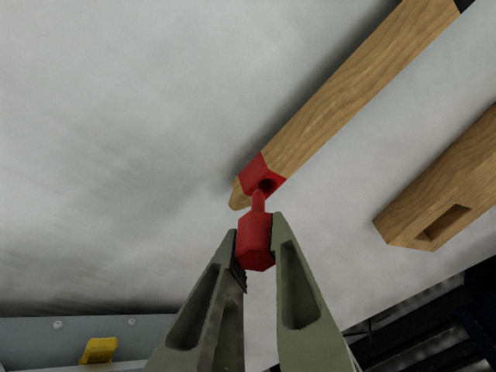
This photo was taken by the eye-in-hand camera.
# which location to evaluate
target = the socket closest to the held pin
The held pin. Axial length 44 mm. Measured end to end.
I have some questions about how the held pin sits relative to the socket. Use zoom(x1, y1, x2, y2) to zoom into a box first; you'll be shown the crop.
zoom(200, 140, 300, 240)
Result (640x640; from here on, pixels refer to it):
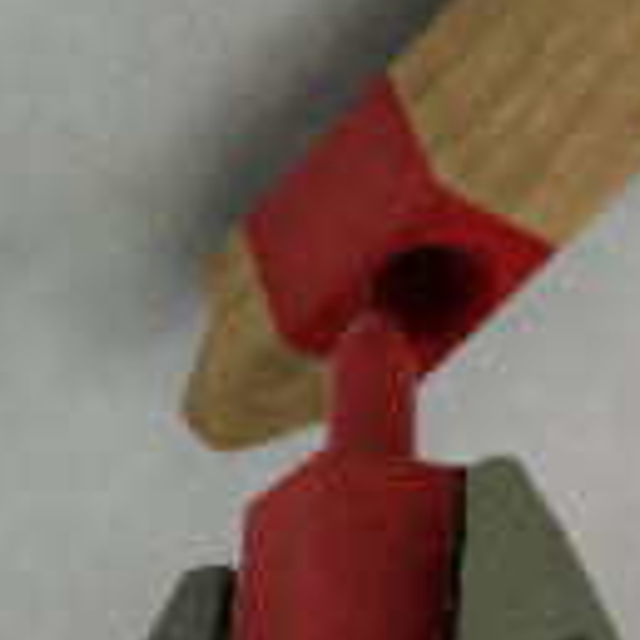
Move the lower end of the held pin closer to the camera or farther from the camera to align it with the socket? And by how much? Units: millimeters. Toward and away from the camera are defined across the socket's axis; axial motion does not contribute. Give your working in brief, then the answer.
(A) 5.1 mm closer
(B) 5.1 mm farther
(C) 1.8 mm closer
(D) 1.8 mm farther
Leading end at [373, 321], socket at [424, 297]
Gap along the axis ≈ 5.0 mm
Pushed straight in, it lands at [357, 279]
Its miss has a component of 41.2 px closer to the camera
Scale that way ≈ 8.01 px/mm
Offset = 41.2 / 8.01 = 5.1 mm
Answer: B
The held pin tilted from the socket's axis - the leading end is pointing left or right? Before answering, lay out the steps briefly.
Leading end at [373, 321]
30 mm back along its center line: [366, 607]
If it were straight, that would be at [484, 610]
The difference has a component of 107.4 px left
At about 13.92 px/mm, that's 107.4 / 13.92 = 7.7 mm
Its tail end leans asin(7.7 / 30) = 15° that way, so its leading end points right
Answer: Right
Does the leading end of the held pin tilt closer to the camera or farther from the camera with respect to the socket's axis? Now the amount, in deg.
8° farther
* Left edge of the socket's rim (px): [361, 322]
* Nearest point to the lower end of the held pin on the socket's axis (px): [441, 338]
